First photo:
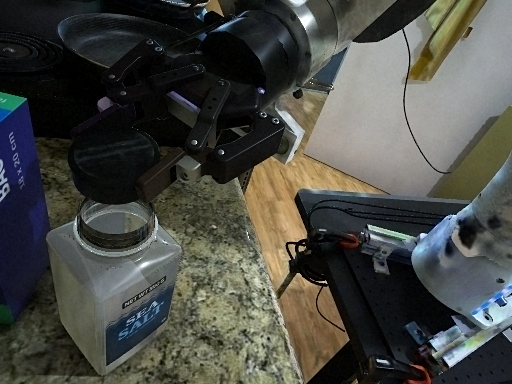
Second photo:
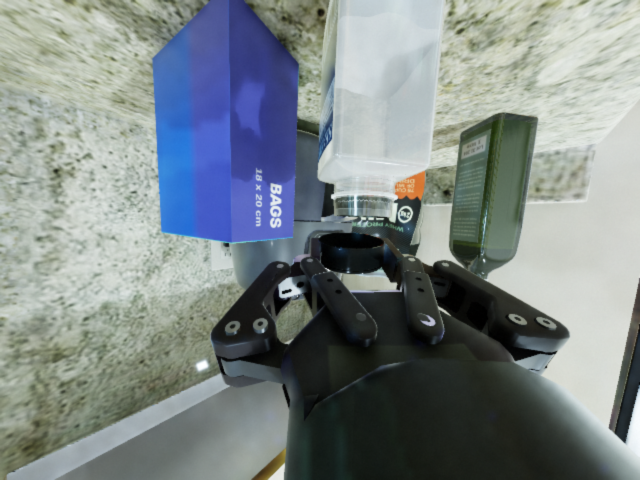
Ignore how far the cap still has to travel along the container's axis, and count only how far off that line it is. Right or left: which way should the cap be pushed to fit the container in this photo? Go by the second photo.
It should be pushed to the right.
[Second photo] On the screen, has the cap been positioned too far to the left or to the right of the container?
It has been positioned too far to the left.
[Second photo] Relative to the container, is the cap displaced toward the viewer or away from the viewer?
Toward the viewer
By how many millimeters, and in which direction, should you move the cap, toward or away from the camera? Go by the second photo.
11.2 mm away from the camera
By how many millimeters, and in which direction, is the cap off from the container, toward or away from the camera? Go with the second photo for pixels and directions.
11.2 mm toward the camera
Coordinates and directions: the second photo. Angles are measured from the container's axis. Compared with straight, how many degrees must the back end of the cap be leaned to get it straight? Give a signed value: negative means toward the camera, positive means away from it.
-10°
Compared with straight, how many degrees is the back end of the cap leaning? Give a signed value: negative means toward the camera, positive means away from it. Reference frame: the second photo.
+10°
